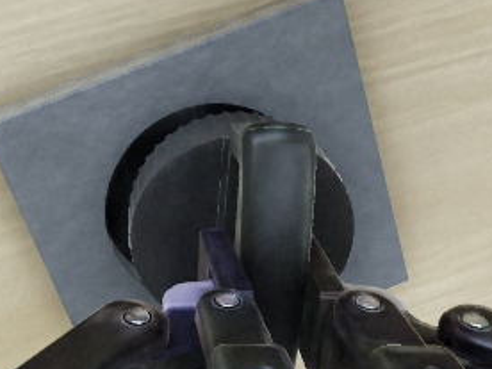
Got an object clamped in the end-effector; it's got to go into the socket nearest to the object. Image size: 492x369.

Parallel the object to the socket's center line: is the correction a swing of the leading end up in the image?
No

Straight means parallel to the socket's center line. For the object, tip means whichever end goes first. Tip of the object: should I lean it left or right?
Left.

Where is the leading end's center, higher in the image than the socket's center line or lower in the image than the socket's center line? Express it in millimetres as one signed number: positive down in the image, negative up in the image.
-1.6

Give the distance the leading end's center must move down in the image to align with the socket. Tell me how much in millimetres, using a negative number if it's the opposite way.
1.6

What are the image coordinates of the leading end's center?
(231, 209)

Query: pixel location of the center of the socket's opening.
(210, 208)

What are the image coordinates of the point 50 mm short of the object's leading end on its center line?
(258, 291)

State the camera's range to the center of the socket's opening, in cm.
21.9 cm

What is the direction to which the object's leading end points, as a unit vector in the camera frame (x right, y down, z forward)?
[0.01, -0.38, 0.93]

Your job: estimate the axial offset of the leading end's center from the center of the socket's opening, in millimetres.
6.4 mm

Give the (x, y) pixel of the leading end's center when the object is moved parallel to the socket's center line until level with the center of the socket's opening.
(226, 203)

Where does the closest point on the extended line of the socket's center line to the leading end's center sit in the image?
(215, 215)

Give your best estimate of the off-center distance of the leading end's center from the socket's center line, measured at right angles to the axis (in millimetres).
5.7 mm
